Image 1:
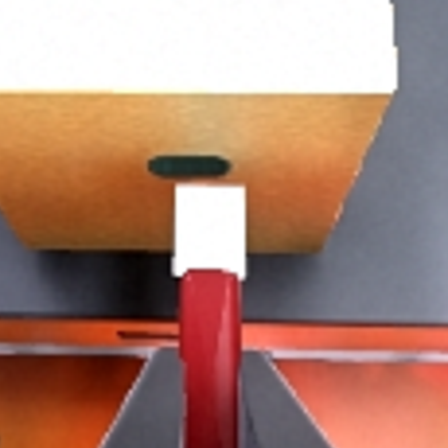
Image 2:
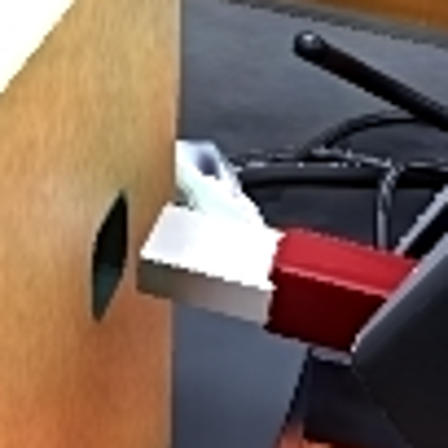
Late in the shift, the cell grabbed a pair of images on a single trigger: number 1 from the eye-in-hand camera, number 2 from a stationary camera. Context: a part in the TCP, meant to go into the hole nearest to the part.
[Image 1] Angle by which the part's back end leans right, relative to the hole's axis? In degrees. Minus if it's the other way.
0
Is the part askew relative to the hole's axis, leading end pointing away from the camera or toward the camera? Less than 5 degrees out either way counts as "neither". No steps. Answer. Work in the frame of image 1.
neither
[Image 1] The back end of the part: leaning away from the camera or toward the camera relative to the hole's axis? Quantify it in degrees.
away, 4 degrees
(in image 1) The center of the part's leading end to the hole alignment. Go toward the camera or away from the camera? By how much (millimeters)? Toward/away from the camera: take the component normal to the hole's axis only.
toward, 0.1 mm
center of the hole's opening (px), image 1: (189, 167)
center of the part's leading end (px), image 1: (209, 188)
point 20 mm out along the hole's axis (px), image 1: (187, 344)
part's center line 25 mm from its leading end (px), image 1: (209, 419)
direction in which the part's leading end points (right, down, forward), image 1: [0.02, -0.93, 0.37]
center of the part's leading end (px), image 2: (150, 246)
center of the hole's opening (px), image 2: (110, 255)
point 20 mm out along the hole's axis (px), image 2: (363, 307)
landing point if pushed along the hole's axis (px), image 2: (119, 240)
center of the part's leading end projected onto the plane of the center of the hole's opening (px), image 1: (209, 167)
